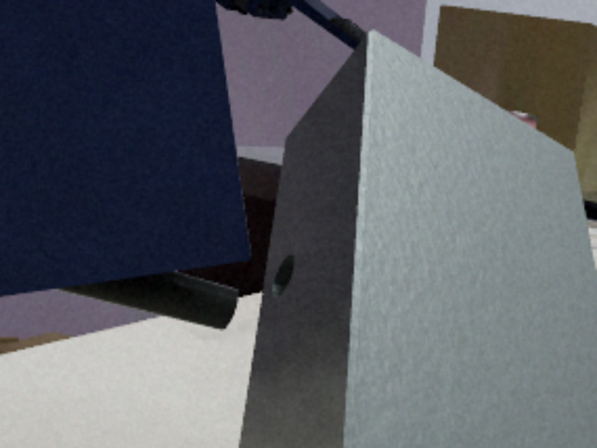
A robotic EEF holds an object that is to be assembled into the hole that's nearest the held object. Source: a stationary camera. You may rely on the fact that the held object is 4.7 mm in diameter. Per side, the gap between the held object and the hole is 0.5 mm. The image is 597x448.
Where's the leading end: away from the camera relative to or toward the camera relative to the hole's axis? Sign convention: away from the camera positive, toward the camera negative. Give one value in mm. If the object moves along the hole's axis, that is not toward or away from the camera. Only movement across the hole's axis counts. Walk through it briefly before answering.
Leading end at (229, 309), hole at (283, 276)
Gap along the axis ≈ 5.8 mm
Pushed straight in, it lands at (280, 323)
Its miss has a component of 14.3 px toward the camera
Scale that way ≈ 2.71 px/mm
Offset = 14.3 / 2.71 = 5.3 mm
Answer: -5.3
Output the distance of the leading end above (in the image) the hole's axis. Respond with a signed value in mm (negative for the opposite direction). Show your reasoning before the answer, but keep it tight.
Leading end at (229, 309), hole at (283, 276)
Gap along the axis ≈ 5.8 mm
Pushed straight in, it lands at (280, 323)
Its miss has a component of 46.6 px down in the image
Scale that way ≈ 8.42 px/mm
Offset = 46.6 / 8.42 = 5.5 mm
Answer: -5.5
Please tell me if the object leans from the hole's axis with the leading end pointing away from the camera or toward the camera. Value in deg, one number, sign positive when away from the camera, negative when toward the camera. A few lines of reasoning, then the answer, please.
Leading end at (229, 309)
10 mm back along its center line: (126, 282)
If it were straight, that would be at (127, 281)
The difference has a component of 0.2 px toward the camera
At about 1.56 px/mm, that's 0.2 / 1.56 = 0.1 mm
Its rear end leans asin(0.1 / 10) = 1° that way, so its leading end points away from the camera
Answer: 1
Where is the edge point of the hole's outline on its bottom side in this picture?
(274, 298)
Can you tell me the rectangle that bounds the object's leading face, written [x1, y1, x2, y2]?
[219, 289, 238, 330]
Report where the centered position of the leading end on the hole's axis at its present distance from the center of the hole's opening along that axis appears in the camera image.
(235, 260)
